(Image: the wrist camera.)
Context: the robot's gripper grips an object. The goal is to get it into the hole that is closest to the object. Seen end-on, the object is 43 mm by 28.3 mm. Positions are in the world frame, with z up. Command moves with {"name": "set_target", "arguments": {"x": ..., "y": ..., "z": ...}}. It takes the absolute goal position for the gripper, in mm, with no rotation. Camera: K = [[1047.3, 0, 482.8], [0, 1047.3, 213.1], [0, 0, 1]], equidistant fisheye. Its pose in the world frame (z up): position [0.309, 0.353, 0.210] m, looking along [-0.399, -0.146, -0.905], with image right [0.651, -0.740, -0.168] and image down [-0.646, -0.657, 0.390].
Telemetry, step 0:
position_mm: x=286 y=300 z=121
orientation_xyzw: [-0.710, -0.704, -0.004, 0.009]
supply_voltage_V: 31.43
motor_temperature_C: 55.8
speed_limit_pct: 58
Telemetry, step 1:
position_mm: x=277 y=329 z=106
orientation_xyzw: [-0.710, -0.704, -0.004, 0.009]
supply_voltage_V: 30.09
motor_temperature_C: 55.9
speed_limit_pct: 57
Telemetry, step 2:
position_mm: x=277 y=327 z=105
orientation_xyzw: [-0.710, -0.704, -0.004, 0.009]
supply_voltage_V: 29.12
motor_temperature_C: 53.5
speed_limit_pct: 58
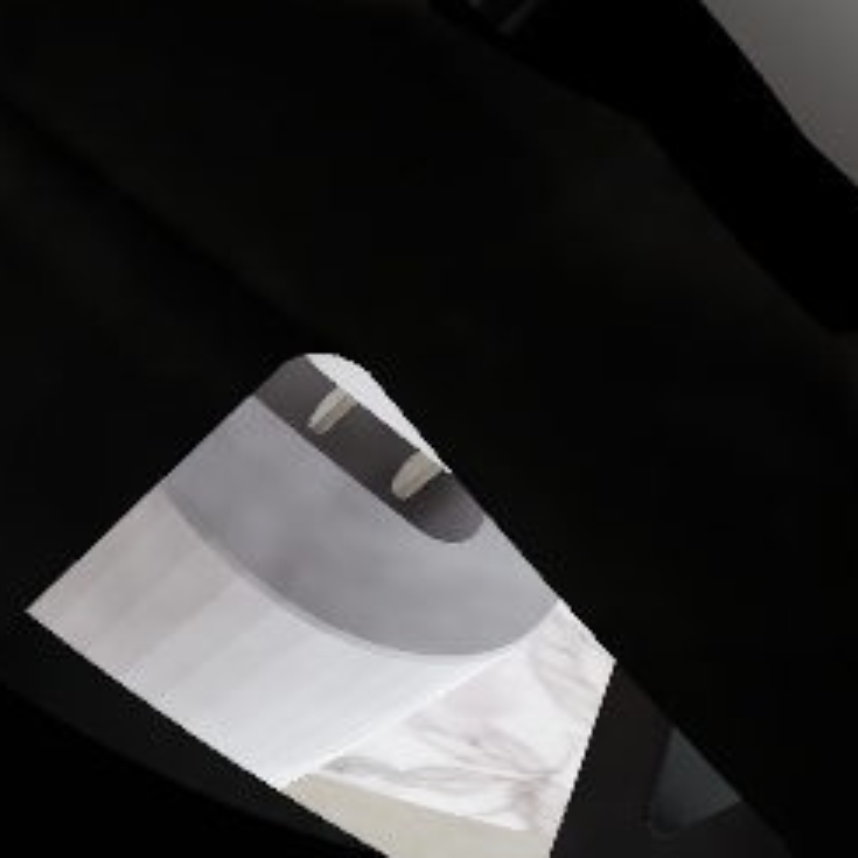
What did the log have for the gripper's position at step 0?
x=286 y=300 z=121
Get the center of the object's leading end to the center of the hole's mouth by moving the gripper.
{"name": "set_target", "arguments": {"x": 274, "y": 329, "z": 89}}
